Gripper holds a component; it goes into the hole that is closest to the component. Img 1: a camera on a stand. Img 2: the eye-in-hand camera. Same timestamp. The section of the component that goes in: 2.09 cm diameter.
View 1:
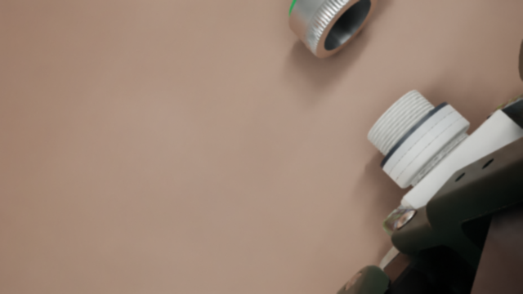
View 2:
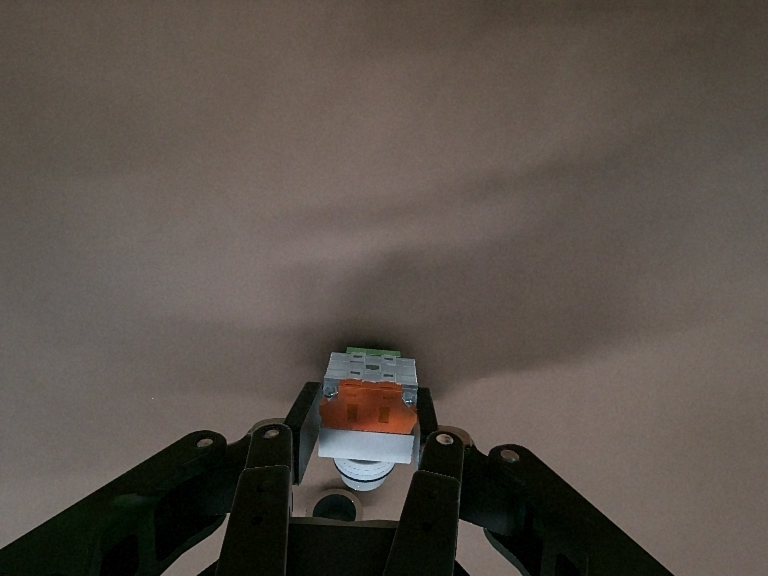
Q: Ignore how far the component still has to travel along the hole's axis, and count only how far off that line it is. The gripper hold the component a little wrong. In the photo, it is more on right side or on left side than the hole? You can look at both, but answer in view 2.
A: Right side

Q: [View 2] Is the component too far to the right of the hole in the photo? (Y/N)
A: Y

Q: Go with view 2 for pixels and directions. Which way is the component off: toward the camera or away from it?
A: Toward the camera, 4 mm.

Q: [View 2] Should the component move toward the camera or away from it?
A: away

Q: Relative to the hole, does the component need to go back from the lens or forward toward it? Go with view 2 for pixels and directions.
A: Back from the lens, 4 mm.
